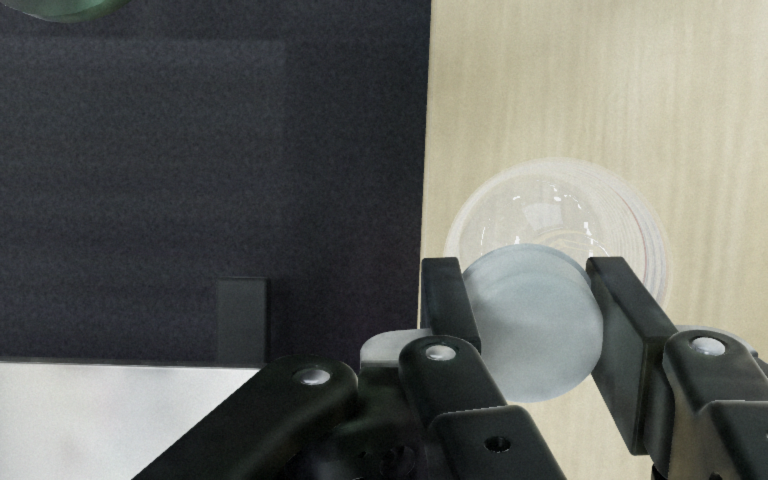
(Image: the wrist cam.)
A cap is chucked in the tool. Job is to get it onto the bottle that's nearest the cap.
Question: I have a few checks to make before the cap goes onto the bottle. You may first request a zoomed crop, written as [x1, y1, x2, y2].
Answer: [330, 90, 720, 480]
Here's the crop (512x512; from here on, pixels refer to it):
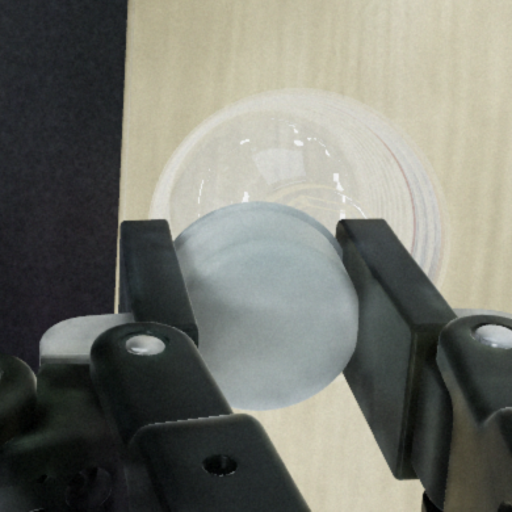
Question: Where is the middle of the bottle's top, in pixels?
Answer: x=316, y=260
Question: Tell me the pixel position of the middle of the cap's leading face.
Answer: x=251, y=291
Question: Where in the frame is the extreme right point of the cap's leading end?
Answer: x=349, y=287
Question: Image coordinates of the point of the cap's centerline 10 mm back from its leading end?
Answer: x=263, y=323
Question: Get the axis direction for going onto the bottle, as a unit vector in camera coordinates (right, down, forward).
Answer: [0.12, -0.04, 0.99]
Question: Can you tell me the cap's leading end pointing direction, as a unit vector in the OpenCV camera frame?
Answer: [-0.02, -0.37, 0.93]
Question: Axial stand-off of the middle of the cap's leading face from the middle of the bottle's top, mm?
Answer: Can't tell exactly from nearly end-on: probably 21 to 42 mm. A look from the side would help.
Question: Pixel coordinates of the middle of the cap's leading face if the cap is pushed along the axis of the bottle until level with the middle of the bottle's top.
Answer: x=244, y=269
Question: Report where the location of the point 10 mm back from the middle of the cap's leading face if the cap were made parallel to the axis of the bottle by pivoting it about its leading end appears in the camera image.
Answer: x=254, y=300
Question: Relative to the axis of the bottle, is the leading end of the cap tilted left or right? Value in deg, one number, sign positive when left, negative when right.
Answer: +8
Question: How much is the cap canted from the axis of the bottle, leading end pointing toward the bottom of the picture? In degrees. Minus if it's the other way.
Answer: -19
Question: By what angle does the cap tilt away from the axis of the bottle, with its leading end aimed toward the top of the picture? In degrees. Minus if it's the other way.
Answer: +19
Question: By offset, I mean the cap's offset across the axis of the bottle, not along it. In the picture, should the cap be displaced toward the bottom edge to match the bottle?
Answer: No
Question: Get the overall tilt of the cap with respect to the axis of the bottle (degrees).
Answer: 21
